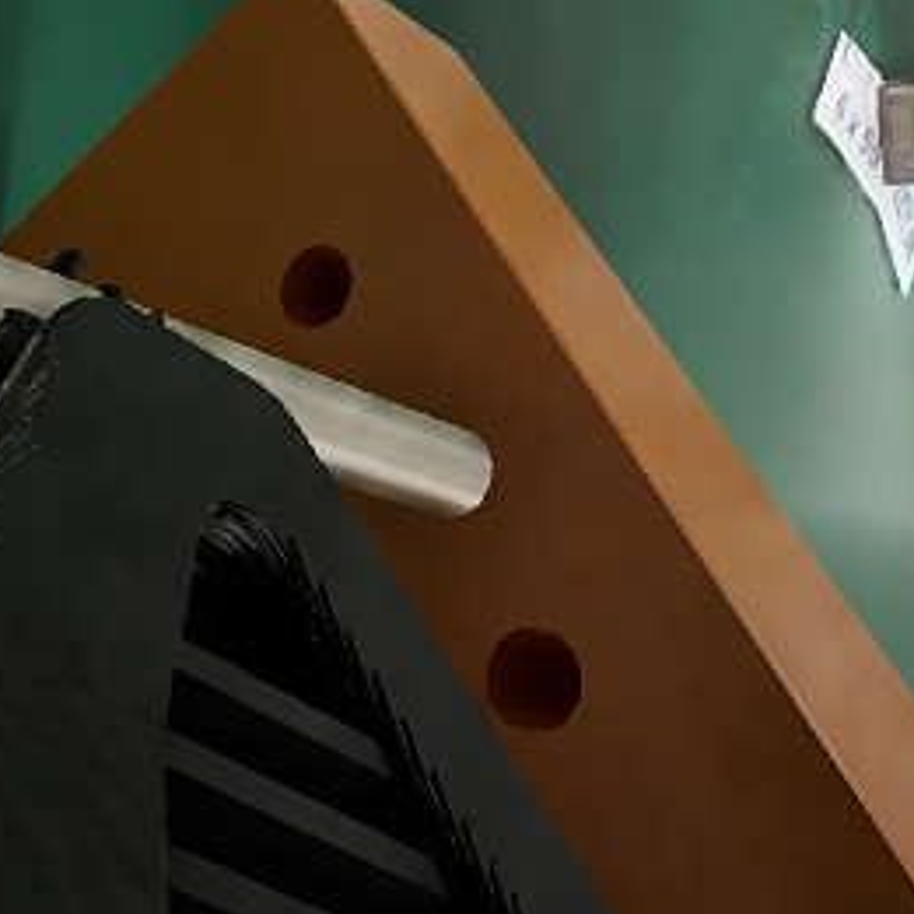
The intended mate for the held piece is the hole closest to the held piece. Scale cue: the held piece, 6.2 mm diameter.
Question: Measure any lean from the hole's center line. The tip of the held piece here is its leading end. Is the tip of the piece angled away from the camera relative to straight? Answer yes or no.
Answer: no
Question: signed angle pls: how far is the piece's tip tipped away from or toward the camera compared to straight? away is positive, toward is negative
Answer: -4°
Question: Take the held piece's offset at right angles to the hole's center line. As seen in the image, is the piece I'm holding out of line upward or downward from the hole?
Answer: upward
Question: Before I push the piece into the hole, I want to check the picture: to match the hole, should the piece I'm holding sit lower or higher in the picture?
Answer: lower
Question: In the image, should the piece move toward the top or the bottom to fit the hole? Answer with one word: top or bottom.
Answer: bottom
